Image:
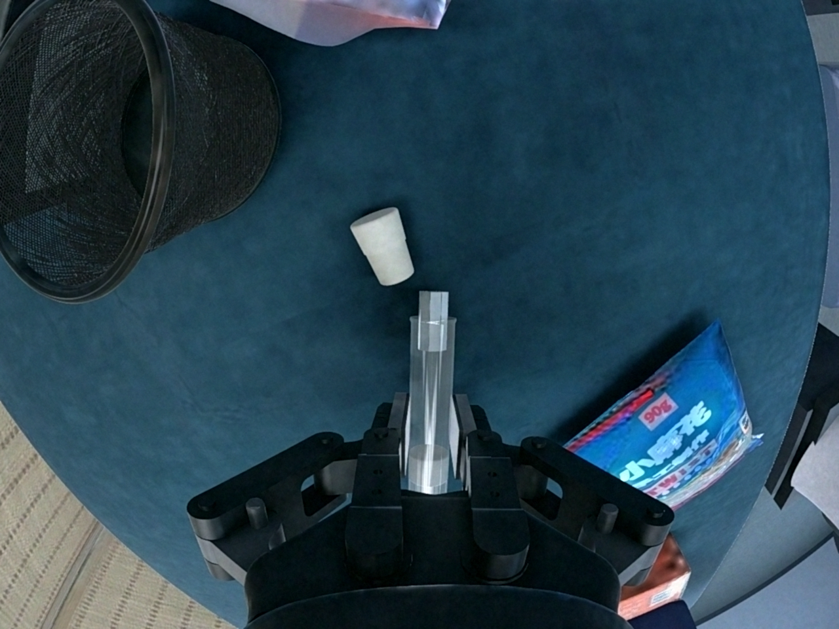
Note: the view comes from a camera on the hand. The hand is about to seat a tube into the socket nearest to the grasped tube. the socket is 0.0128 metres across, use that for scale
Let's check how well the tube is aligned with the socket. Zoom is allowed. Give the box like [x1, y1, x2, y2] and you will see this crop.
[300, 200, 500, 400]
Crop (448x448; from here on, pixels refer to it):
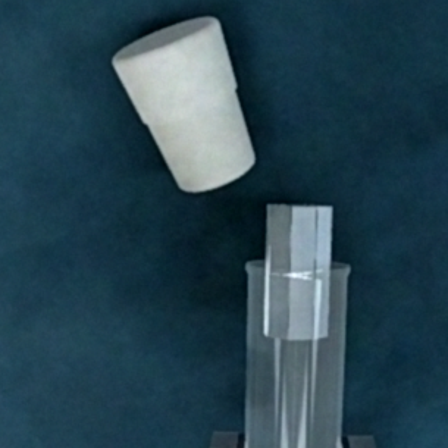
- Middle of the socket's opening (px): (217, 173)
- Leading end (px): (299, 205)
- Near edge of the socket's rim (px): (220, 185)
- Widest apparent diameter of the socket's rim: 71 px
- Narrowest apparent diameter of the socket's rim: 22 px
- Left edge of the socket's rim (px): (184, 186)
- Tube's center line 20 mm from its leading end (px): (296, 311)
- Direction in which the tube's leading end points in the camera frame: [0.02, -1.00, -0.09]
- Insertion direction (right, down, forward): [-0.33, -0.85, -0.42]
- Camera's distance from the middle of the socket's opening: 15.8 cm
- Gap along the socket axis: 11.8 mm
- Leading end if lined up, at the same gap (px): (240, 229)
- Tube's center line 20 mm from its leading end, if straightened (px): (331, 294)
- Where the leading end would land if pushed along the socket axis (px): (278, 149)
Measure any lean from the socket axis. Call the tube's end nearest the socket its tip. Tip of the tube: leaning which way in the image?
Right
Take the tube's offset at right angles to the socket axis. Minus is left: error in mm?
11.9 mm
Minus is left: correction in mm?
-11.9 mm
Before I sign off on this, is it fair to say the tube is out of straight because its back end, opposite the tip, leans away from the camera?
No
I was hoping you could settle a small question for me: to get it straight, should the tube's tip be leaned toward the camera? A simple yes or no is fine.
Yes
